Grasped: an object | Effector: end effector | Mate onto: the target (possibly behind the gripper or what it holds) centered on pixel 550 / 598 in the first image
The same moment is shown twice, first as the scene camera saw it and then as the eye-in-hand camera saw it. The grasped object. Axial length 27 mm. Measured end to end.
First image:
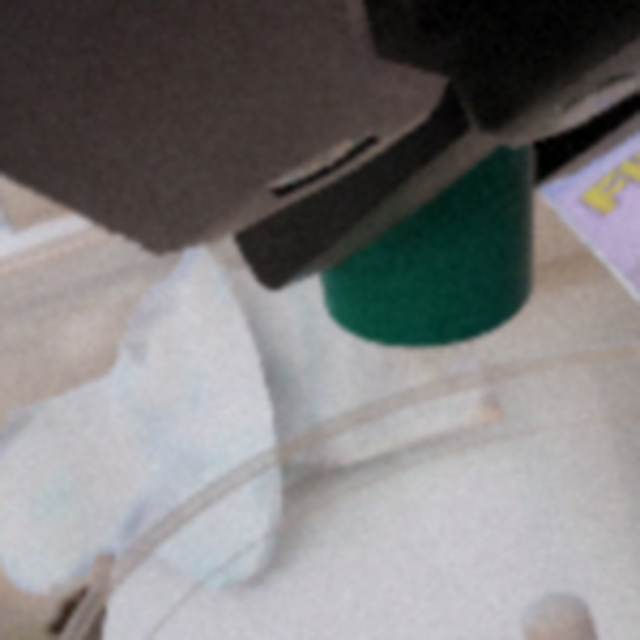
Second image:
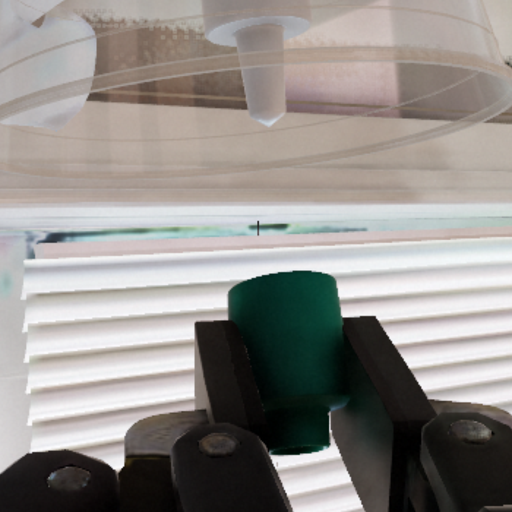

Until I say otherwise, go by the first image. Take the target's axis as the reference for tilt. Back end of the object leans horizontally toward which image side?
Right

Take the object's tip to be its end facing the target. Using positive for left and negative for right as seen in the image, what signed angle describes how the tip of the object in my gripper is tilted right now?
11°

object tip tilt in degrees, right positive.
-11

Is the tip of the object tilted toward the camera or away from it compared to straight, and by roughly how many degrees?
Away from the camera, 12°

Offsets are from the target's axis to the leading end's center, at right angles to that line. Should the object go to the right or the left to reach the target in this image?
The right

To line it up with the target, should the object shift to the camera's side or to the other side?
the camera's side
